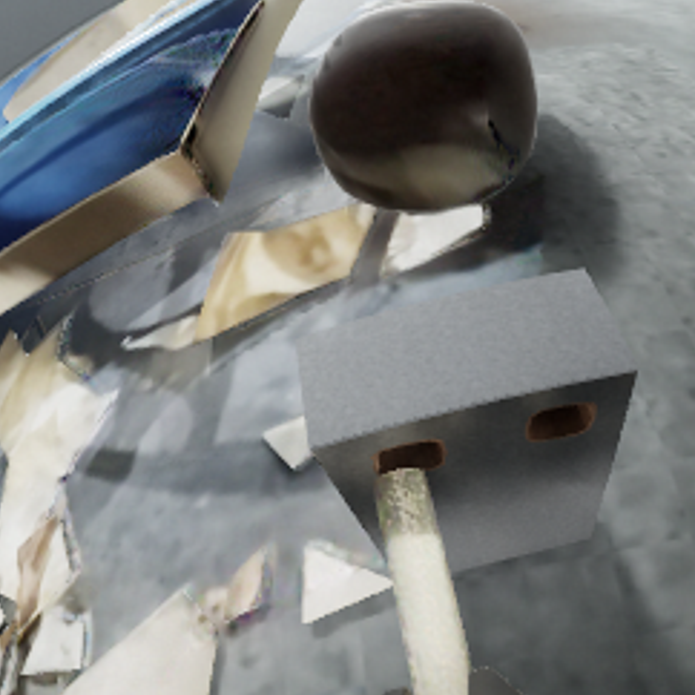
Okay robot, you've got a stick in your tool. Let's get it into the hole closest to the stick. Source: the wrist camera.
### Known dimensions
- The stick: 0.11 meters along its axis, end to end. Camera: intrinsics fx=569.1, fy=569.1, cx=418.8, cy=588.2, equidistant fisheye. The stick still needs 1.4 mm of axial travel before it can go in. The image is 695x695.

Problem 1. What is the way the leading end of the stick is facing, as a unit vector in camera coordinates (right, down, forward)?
[-0.20, -0.92, 0.33]
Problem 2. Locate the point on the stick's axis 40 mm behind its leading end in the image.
(439, 662)
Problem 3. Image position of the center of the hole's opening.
(409, 459)
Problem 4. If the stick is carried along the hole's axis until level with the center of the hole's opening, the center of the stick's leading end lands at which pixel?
(397, 472)
